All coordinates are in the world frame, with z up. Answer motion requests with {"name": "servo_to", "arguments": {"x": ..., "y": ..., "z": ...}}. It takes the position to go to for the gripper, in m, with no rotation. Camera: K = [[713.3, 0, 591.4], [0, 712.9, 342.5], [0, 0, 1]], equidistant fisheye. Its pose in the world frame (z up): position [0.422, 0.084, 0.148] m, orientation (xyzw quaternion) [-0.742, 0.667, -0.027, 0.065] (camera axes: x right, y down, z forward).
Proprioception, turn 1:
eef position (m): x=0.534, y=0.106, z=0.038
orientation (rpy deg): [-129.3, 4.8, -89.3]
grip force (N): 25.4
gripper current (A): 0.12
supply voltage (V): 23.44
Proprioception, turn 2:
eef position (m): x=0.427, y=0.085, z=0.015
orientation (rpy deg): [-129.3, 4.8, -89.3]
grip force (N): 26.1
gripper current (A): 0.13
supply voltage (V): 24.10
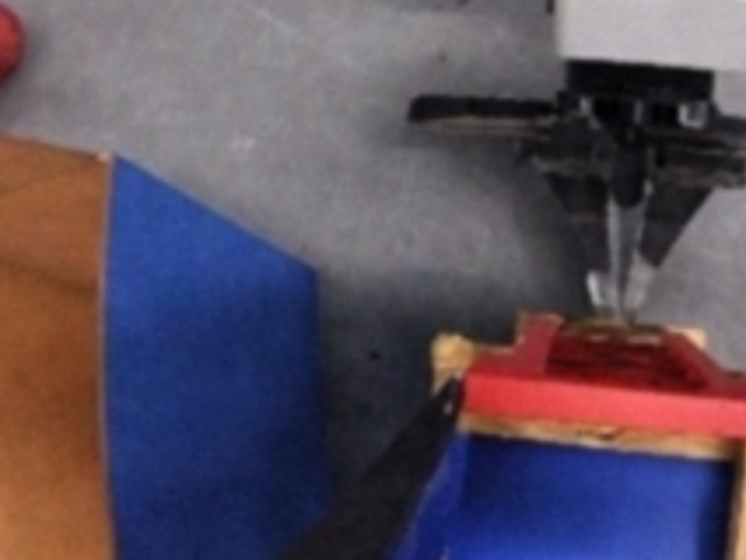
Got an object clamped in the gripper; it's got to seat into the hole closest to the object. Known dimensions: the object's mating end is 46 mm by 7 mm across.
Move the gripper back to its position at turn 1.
{"name": "servo_to", "arguments": {"x": 0.534, "y": 0.106, "z": 0.038}}
